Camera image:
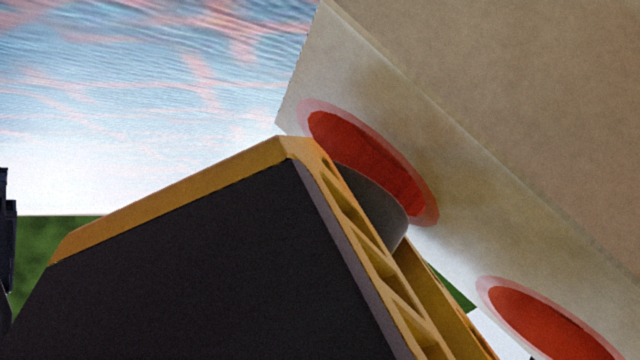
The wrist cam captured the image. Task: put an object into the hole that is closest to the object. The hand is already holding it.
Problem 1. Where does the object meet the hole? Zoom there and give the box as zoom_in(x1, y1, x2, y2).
zoom_in(260, 60, 480, 280)
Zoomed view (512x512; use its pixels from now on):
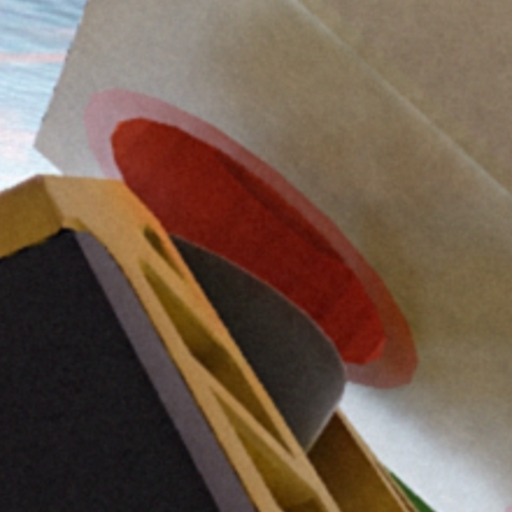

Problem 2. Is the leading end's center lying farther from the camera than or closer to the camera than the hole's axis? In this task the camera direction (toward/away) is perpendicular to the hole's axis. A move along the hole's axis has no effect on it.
farther

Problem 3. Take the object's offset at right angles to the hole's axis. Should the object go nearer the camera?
Yes

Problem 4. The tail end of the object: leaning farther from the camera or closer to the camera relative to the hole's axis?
closer

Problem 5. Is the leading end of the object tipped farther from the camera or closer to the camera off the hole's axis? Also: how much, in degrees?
farther, 3 deg

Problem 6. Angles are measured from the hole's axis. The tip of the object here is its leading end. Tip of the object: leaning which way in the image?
Left

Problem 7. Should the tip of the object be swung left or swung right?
It should be swung right.

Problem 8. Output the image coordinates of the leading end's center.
(203, 305)

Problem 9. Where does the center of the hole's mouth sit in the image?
(242, 245)

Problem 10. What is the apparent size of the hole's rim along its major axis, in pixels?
352 px

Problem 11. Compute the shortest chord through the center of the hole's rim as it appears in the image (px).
112 px

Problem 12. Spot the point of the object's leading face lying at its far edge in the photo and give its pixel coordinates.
(173, 341)

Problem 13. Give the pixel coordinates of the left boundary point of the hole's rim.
(111, 130)

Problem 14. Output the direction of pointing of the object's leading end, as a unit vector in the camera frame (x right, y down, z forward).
[0.47, -0.83, 0.31]

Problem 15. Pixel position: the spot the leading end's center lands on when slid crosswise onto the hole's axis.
(202, 291)

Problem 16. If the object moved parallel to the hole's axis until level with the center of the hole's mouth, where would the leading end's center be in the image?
(243, 260)
